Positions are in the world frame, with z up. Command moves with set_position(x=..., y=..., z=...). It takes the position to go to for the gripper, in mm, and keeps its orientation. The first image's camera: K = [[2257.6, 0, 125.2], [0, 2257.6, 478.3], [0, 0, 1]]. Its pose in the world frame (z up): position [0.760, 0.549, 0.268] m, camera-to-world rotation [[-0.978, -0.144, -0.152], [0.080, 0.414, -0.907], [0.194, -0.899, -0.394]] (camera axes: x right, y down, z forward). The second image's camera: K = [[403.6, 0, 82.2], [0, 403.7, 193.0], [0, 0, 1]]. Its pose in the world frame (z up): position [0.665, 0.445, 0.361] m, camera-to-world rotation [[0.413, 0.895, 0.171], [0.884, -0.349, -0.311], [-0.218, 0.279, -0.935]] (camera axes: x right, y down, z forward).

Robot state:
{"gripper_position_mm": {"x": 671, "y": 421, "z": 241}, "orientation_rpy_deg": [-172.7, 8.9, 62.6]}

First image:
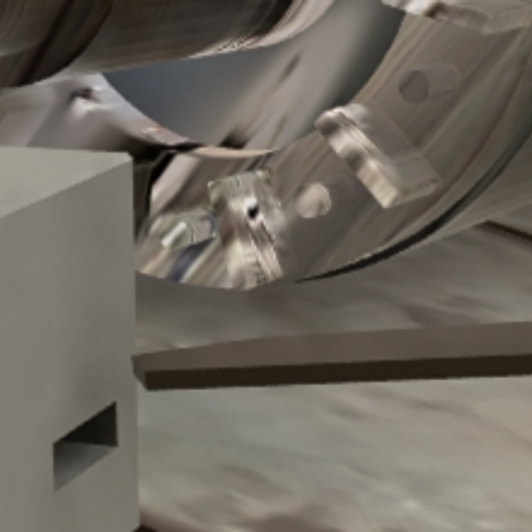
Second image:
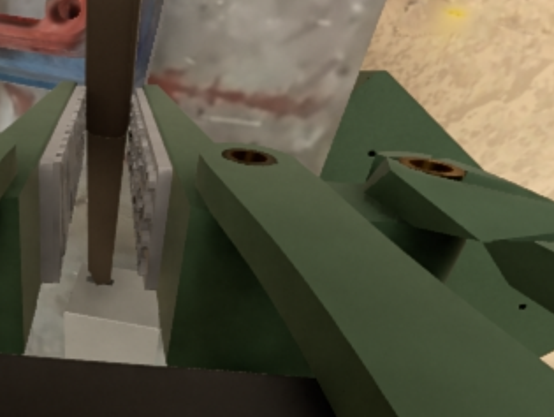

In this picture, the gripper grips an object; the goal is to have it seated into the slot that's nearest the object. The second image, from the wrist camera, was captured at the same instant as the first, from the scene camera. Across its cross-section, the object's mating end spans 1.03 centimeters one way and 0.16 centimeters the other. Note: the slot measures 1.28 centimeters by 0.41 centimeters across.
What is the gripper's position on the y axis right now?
421
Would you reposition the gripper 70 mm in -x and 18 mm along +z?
set_position(x=601, y=421, z=259)
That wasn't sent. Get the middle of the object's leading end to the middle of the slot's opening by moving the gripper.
set_position(x=673, y=419, z=233)
